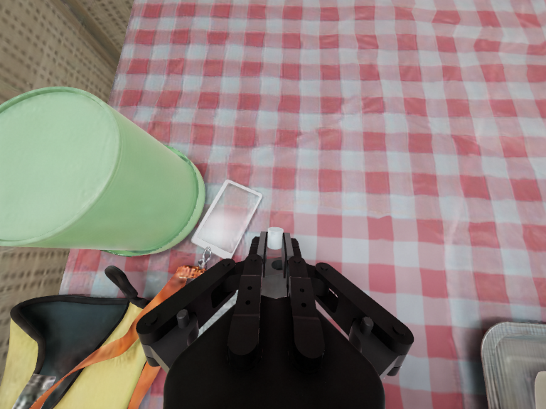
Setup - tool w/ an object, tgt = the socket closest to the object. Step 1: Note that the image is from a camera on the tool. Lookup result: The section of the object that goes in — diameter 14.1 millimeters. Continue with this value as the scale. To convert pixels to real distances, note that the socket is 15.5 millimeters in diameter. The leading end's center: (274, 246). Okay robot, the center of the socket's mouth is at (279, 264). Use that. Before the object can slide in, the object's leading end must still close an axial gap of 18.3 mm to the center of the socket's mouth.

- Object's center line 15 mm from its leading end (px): (275, 231)
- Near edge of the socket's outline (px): (279, 270)
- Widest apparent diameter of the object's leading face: 15 px
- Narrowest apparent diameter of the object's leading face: 6 px
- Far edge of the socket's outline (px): (279, 259)
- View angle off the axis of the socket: 52.9°
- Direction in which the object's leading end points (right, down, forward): [-0.05, 0.98, 0.19]
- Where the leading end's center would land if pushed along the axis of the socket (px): (275, 263)
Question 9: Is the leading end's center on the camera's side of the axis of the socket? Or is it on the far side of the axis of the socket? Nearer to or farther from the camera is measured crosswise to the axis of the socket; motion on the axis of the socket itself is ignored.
Far side
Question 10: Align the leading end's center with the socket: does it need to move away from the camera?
No
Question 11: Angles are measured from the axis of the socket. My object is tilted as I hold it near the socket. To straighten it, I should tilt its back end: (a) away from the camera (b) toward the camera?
b
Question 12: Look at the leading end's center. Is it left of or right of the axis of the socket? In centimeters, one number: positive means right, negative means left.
-0.36
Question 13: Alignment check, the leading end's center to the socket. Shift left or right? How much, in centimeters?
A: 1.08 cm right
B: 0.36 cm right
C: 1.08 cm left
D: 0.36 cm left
B
